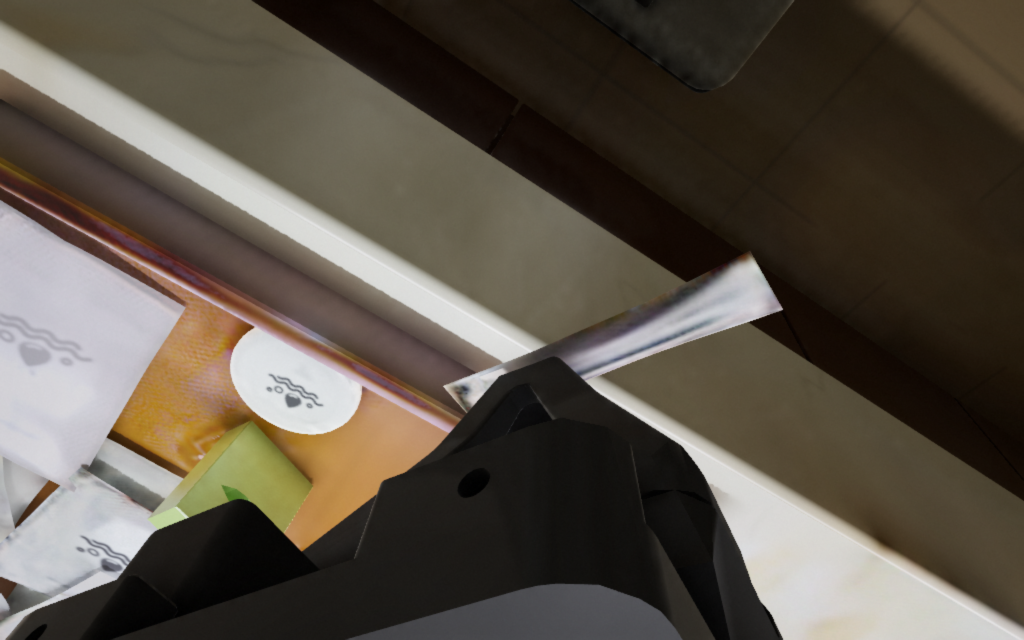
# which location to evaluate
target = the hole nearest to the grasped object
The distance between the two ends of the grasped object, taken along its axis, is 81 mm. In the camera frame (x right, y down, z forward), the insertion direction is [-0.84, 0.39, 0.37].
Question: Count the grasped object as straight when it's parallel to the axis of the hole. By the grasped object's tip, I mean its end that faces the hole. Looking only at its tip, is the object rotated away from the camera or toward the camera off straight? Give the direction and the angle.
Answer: Toward the camera, 2°

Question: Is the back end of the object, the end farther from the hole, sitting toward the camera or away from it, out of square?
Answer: Away from it

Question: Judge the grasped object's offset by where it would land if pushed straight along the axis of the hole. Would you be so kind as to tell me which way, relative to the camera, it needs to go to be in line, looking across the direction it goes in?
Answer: Away from the camera

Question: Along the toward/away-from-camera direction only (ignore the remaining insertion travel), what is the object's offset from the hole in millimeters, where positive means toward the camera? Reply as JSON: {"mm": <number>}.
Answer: {"mm": 5.4}

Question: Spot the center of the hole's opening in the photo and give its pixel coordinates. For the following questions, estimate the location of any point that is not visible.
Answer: (241, 501)

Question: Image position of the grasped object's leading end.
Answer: (460, 408)

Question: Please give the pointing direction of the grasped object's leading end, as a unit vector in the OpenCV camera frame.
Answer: [-0.85, 0.39, 0.35]

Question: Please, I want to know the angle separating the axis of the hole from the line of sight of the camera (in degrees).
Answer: 39 deg

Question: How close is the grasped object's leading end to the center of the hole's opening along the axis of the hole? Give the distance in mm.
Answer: 94.7 mm

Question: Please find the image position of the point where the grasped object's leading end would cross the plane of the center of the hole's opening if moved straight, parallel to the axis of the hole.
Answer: (226, 505)
